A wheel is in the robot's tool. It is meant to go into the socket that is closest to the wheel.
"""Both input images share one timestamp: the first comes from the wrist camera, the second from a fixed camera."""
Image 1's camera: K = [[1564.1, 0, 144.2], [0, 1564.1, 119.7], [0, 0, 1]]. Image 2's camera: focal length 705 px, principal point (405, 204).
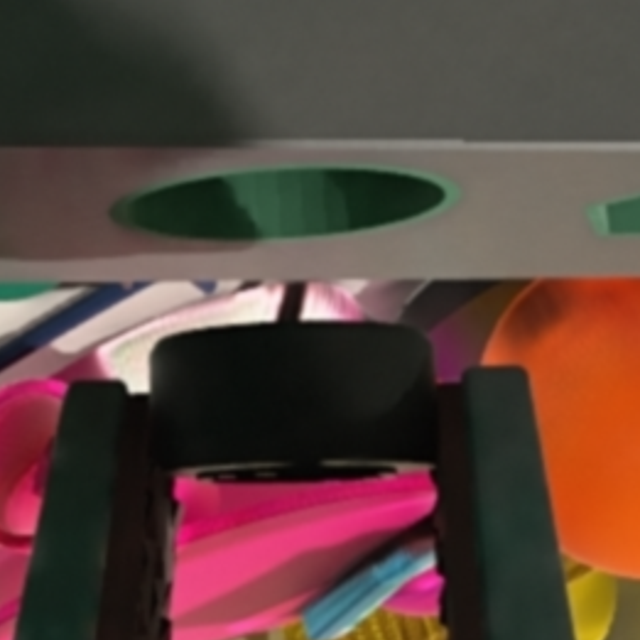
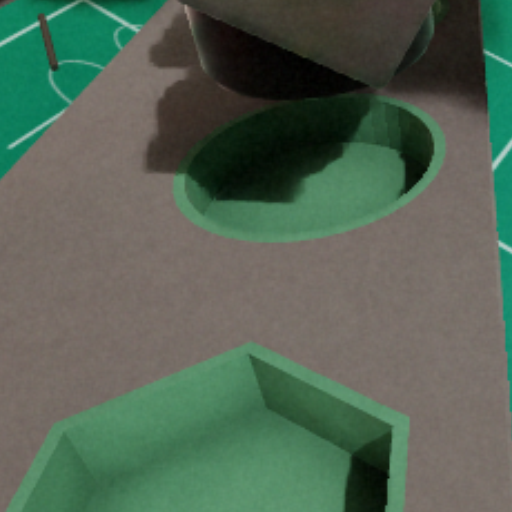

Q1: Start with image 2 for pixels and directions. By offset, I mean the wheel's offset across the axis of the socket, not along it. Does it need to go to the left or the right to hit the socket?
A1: left
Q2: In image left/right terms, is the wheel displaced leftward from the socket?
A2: No
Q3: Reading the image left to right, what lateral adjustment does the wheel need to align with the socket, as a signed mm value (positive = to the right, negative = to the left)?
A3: -3.4 mm
